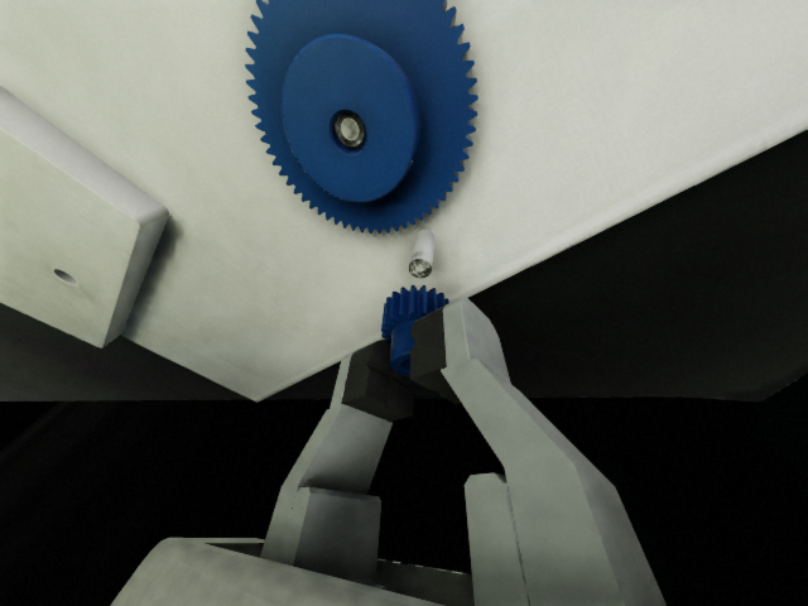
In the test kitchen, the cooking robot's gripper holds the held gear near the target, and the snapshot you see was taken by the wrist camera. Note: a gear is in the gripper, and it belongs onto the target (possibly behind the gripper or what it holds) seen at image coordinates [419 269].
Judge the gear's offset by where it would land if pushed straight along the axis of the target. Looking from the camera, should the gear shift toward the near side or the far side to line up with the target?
Near side
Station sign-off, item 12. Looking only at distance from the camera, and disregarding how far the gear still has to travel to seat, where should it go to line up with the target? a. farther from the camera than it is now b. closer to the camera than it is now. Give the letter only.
b
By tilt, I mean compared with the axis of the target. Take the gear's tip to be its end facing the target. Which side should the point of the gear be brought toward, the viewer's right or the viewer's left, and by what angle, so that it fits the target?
The viewer's right, 7°
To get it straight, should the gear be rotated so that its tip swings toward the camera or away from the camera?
Away from the camera
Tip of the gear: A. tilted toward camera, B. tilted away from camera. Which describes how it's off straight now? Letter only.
A
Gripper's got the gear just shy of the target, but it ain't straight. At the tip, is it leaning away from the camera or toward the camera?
Toward
